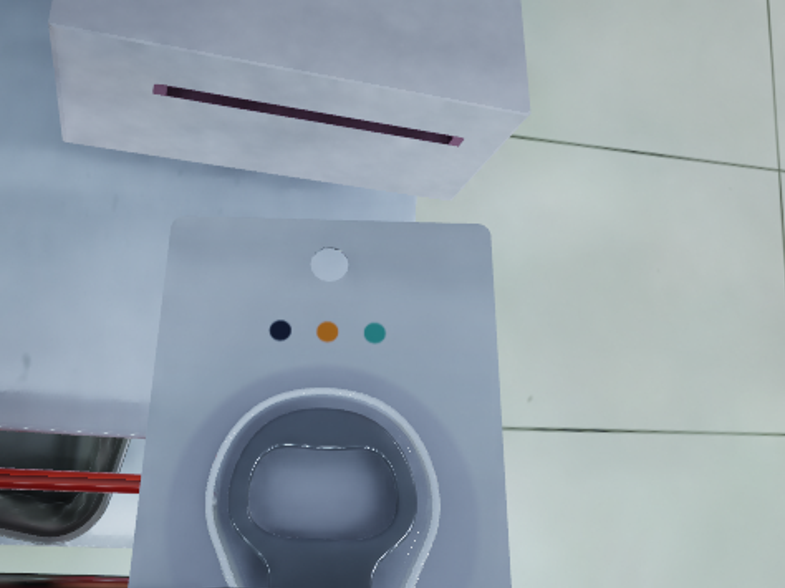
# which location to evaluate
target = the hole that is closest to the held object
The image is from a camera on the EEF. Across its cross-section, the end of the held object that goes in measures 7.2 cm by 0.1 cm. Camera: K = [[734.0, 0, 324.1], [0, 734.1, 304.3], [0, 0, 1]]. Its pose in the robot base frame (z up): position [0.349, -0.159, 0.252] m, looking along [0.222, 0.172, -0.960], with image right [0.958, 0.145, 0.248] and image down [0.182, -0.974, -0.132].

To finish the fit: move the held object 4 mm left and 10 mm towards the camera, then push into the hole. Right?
No. That move goes the wrong way. Roll the held object 15 deg clockwise, as seen from its back end. Move the held object 4 mm left and 10 mm away from the camera. Then guide it straight in.
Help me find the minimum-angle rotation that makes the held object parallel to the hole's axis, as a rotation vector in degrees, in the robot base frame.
[1, 0, 1]
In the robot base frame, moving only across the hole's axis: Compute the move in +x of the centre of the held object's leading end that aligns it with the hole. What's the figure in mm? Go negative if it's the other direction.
-1
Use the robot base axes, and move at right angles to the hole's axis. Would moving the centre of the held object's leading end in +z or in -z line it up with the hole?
-z
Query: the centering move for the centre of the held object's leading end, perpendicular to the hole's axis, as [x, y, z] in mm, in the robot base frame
[-1.5, -2.4, -11.0]
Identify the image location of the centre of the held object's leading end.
x=330, y=220
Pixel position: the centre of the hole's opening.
x=315, y=116
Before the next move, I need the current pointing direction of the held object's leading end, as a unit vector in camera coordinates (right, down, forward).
[0.03, -0.93, 0.37]
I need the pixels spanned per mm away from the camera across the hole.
2.3
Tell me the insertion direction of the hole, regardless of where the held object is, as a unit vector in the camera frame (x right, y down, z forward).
[0.02, -0.94, 0.34]
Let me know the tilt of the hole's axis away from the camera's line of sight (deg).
56 deg
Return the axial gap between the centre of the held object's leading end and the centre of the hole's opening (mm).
35 mm
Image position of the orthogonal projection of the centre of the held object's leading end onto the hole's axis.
x=311, y=239
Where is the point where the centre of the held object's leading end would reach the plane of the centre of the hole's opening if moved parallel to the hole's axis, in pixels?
x=333, y=92
